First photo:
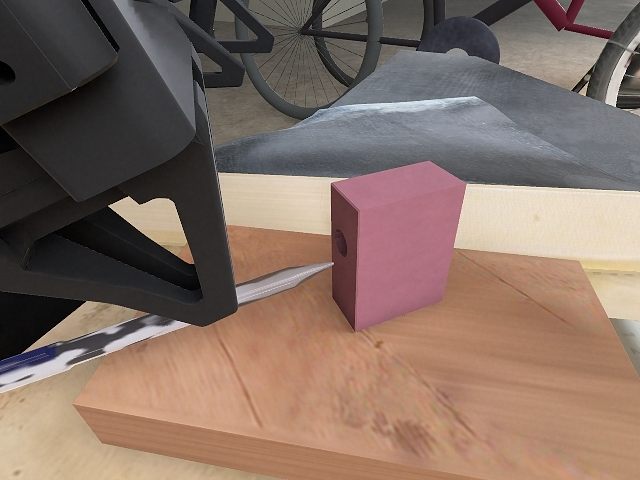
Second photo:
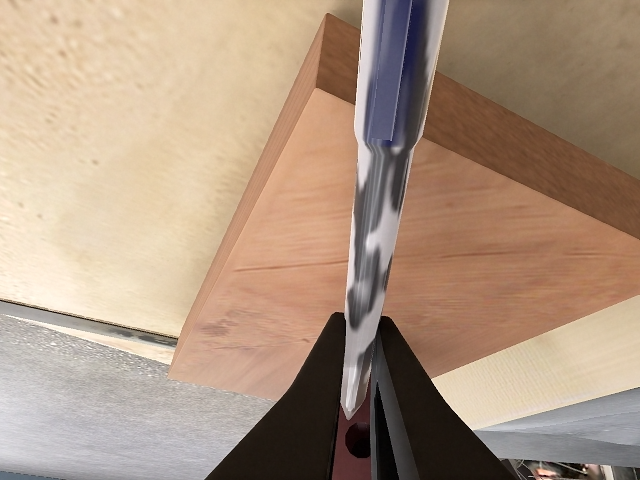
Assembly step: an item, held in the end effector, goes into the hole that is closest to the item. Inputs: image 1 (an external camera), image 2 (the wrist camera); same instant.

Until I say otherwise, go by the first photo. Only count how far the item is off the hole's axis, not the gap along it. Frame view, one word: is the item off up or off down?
down
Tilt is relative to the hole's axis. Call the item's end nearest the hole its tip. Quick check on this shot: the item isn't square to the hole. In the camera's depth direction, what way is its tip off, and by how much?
Toward the camera, 14°
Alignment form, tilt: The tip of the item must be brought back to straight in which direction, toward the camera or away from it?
The tip must be brought back 14° away from the camera.
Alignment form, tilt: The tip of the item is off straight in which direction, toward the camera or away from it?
The tip is off straight by 14° toward the camera.
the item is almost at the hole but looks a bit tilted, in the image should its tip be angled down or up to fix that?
its tip should be angled down.
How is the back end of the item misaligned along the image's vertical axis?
Tilted down
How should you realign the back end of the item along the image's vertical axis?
Tilt it up
